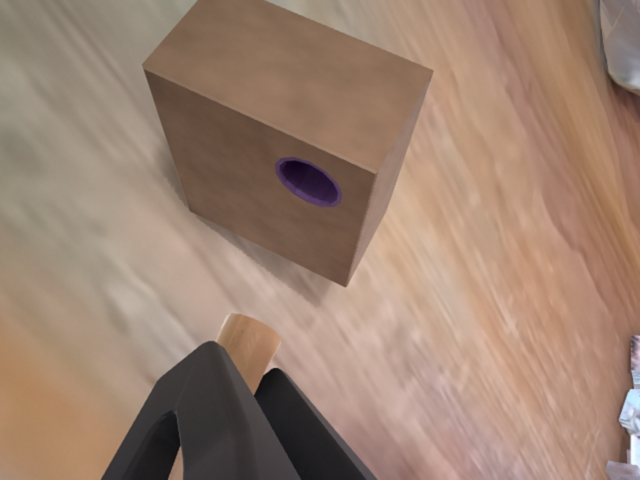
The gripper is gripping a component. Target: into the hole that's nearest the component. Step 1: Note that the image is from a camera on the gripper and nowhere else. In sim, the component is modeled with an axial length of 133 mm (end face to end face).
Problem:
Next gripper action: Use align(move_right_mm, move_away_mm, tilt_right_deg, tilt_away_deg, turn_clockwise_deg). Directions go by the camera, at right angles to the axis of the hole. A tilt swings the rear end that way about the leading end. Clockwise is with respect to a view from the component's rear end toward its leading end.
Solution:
align(-5.9, 0.4, -3, 5, 0)
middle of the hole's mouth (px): (308, 183)
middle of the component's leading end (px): (253, 329)
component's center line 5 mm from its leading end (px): (242, 352)
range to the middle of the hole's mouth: 12.5 cm
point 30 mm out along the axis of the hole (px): (238, 296)
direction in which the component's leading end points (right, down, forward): [0.38, -0.79, 0.48]

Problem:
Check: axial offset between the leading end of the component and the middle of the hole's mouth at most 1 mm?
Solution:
no
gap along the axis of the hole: 34 mm
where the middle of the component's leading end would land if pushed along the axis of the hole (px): (331, 196)
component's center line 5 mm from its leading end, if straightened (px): (240, 351)
